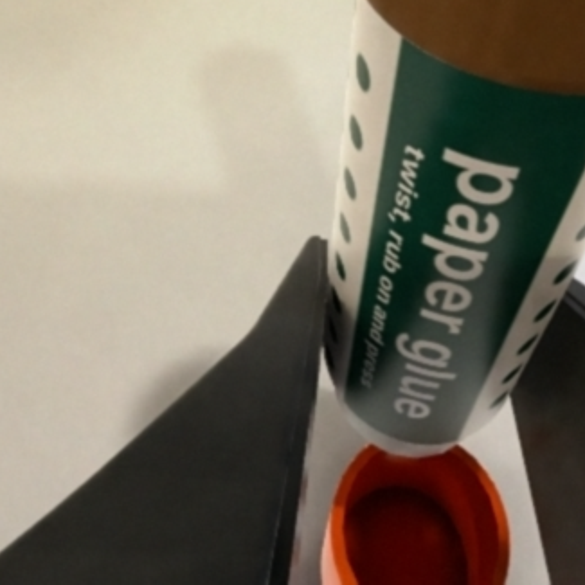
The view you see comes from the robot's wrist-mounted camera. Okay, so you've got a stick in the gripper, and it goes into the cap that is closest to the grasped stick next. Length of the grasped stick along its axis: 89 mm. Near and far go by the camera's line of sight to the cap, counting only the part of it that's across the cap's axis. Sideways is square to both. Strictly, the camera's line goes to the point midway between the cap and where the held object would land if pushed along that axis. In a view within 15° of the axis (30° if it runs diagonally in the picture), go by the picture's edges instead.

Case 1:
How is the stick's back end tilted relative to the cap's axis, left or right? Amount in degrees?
1° left

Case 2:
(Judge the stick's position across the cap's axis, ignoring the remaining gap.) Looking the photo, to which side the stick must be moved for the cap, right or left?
Right

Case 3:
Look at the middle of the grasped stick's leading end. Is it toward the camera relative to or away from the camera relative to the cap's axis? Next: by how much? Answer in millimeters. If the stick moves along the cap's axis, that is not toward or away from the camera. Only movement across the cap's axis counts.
10.8 mm away

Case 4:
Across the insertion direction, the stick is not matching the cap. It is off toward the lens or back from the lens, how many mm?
Back from the lens, 10.8 mm.
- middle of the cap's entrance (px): (421, 526)
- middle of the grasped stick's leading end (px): (409, 372)
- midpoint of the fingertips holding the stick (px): (406, 257)
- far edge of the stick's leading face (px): (439, 310)
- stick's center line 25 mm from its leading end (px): (435, 284)
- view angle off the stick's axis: 26°

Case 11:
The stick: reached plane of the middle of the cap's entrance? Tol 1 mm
no
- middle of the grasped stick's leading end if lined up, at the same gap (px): (446, 482)
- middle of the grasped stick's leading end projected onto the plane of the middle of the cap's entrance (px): (391, 426)
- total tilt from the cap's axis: 1°
